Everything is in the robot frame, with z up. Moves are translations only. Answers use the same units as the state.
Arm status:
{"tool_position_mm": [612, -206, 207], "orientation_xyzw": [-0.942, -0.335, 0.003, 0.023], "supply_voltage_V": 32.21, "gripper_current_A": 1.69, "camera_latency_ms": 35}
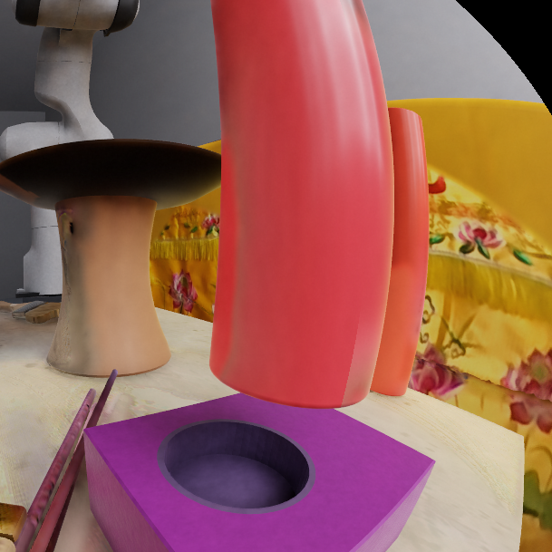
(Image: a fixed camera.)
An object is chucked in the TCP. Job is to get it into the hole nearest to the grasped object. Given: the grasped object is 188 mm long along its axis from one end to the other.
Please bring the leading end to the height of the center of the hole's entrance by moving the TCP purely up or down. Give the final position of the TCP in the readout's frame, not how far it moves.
[612, -206, 183]
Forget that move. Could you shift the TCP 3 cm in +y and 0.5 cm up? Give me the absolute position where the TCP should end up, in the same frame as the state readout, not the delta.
[612, -176, 212]
